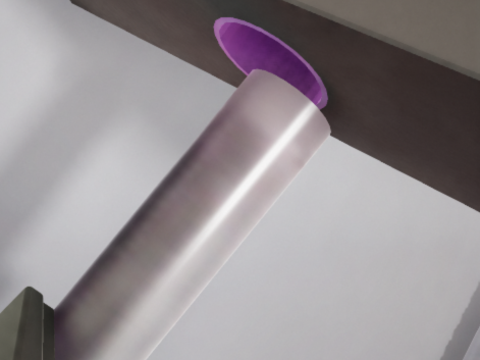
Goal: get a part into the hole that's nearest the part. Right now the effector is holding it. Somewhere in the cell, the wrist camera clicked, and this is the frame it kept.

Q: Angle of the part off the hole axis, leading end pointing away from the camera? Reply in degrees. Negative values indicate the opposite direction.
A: -2
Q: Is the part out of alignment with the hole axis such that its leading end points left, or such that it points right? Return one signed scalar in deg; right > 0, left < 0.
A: 4
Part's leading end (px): [294, 98]
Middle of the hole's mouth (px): [269, 65]
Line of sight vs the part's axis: 72°
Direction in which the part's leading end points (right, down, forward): [0.64, -0.77, 0.04]
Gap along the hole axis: 2.9 mm
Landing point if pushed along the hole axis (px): [302, 87]
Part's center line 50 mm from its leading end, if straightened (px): [148, 301]
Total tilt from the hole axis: 4°
